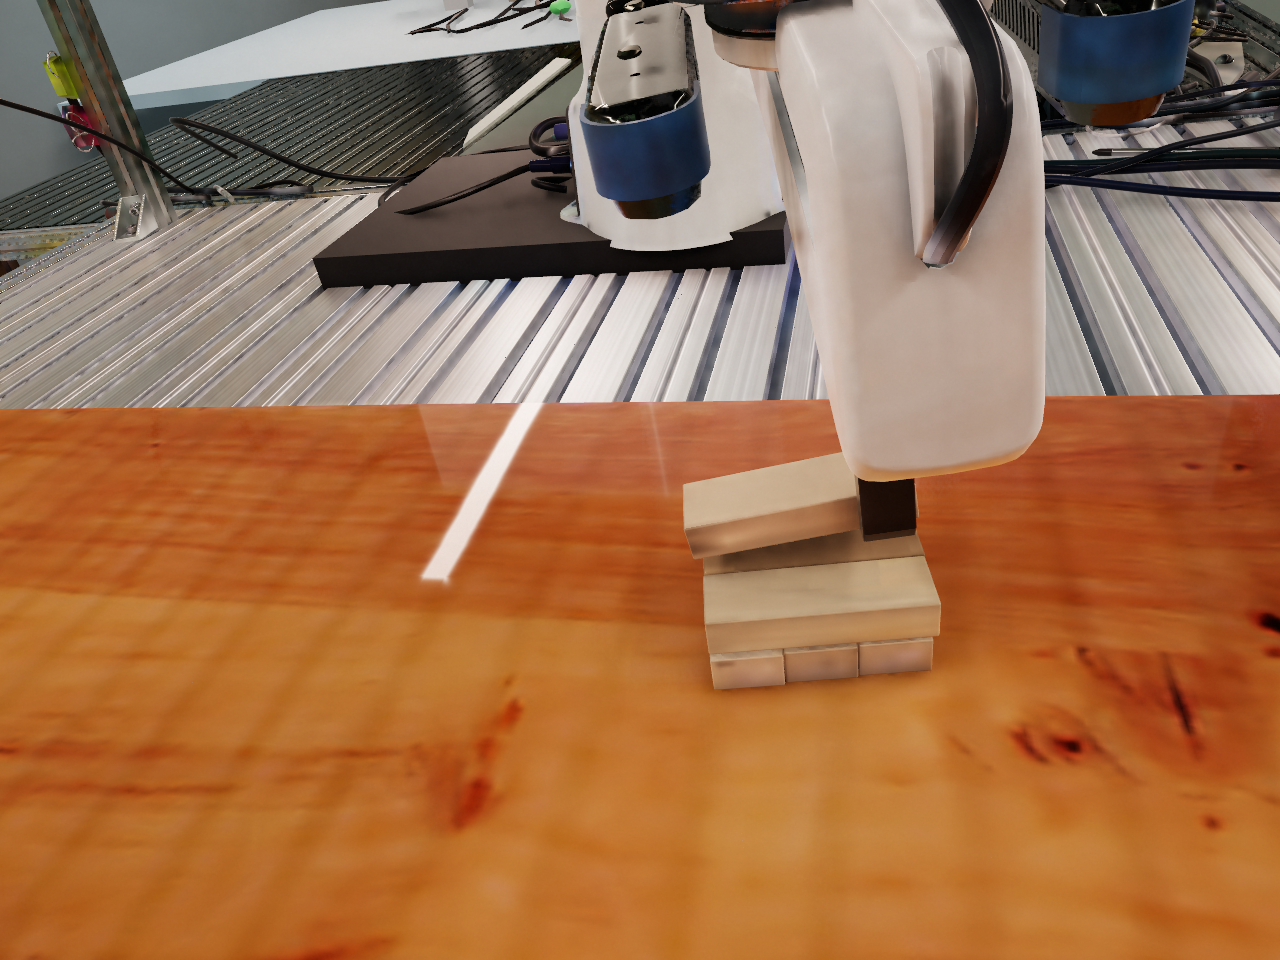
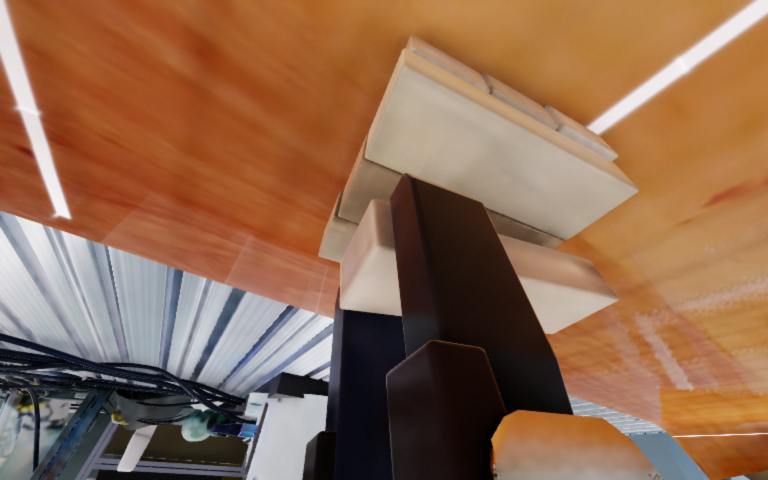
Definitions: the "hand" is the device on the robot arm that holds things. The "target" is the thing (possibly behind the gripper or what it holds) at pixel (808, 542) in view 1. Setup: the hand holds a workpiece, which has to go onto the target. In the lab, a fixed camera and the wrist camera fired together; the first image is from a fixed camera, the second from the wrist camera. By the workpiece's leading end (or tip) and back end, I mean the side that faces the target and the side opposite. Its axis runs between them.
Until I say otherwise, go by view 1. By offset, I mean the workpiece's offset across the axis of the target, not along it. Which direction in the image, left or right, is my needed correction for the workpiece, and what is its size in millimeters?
Right, 3 mm
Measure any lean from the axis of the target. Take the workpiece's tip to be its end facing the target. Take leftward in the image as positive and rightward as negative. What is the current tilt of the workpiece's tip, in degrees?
-6.9°
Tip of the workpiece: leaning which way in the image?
Right
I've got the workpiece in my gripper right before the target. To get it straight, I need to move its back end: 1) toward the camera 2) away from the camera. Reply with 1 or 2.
2
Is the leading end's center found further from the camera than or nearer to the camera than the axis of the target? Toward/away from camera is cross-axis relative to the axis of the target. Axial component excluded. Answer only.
Nearer
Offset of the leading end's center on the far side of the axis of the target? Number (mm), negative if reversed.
-3
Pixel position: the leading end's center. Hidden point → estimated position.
[800, 516]
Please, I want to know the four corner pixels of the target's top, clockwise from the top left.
[701, 530], [911, 510], [926, 554], [702, 574]
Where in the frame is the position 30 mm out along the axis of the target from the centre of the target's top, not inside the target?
[805, 472]
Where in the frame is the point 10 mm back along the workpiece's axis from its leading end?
[795, 494]
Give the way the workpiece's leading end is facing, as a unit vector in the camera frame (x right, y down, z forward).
[0.27, 0.76, 0.59]
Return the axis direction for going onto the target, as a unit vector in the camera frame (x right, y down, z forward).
[0.14, 0.82, 0.56]
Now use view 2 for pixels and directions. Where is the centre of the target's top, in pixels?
[453, 229]
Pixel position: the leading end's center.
[473, 260]
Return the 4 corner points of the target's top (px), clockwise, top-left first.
[361, 157], [567, 241], [514, 277], [336, 218]
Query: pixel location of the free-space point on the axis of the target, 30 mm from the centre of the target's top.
[468, 311]
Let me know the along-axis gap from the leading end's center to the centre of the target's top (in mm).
14 mm
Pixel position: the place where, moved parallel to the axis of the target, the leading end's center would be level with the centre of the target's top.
[466, 226]
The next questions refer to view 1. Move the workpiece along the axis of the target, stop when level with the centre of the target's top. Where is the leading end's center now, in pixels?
[801, 548]
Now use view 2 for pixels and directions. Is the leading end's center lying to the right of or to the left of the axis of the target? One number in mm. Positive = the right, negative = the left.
+4
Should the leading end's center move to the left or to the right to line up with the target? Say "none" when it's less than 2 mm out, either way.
Left
